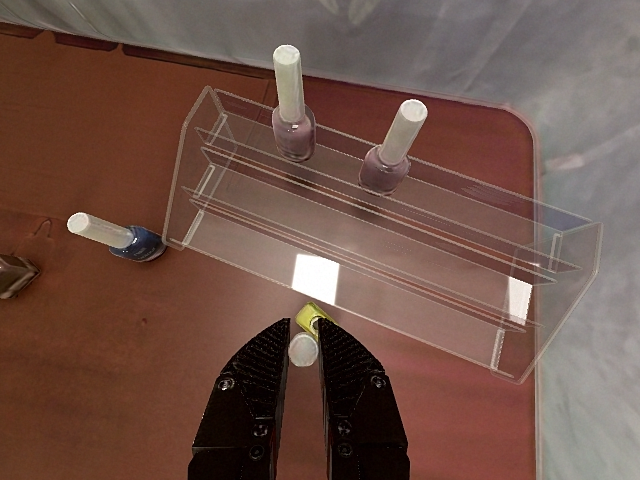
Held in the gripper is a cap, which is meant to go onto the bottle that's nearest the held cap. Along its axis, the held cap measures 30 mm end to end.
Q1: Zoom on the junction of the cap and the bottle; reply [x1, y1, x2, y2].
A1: [250, 290, 350, 390]
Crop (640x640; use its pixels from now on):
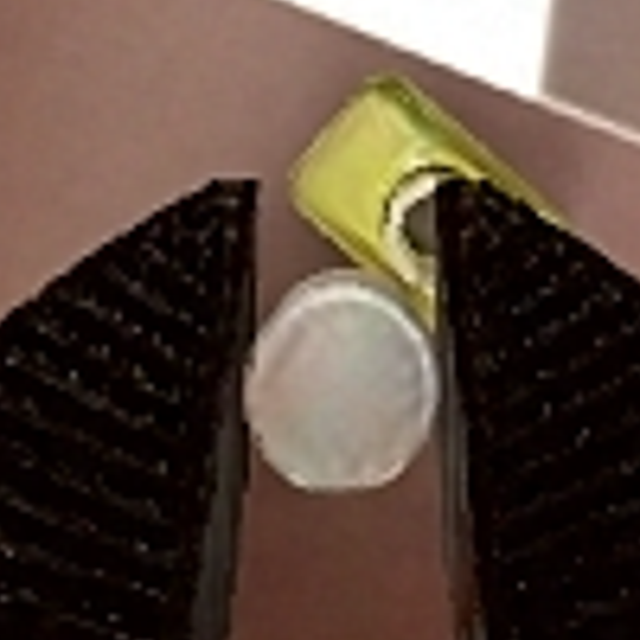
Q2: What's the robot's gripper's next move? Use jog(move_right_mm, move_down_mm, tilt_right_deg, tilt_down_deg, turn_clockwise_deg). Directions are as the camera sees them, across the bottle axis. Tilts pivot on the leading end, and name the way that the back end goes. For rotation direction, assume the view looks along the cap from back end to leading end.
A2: jog(9.2, -10.0, -1, 3, 0)
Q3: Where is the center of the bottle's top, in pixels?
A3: [437, 233]
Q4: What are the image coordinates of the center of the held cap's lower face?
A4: [346, 356]
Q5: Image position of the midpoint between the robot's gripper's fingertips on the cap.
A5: [345, 298]
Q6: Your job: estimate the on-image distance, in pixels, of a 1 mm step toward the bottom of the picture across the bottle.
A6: 9.5
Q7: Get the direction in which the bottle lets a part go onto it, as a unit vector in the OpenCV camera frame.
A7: [-0.02, 0.25, 0.97]
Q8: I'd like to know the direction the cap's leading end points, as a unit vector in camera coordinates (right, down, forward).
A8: [-0.04, 0.30, 0.95]
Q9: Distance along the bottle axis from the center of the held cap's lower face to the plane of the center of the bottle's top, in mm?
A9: Unclear when looking along the axis: probably 9 to 30 mm. A side view would help.
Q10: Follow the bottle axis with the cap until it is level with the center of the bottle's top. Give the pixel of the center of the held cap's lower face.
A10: [353, 329]
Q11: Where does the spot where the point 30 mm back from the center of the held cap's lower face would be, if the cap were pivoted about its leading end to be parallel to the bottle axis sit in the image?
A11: [332, 409]
